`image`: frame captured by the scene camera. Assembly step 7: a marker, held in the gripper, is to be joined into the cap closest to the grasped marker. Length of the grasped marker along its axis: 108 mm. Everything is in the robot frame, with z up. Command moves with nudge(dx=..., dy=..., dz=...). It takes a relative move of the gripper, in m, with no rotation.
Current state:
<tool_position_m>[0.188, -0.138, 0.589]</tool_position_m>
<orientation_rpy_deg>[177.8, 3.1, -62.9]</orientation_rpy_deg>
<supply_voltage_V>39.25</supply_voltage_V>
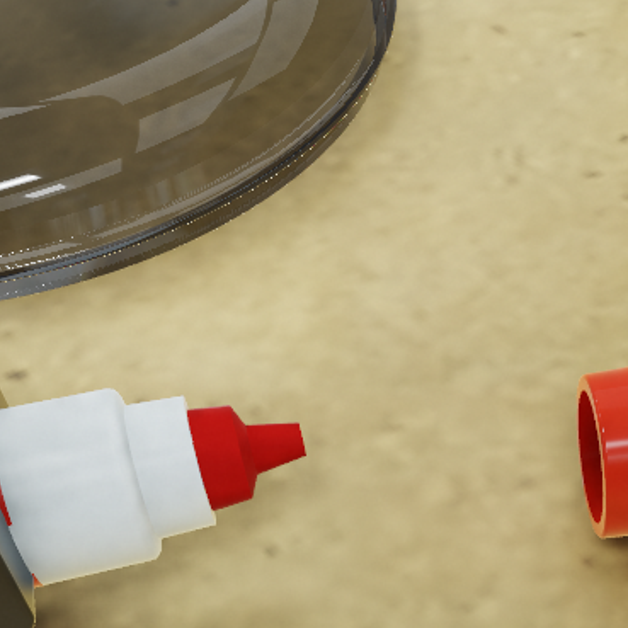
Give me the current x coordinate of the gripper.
0.188 m
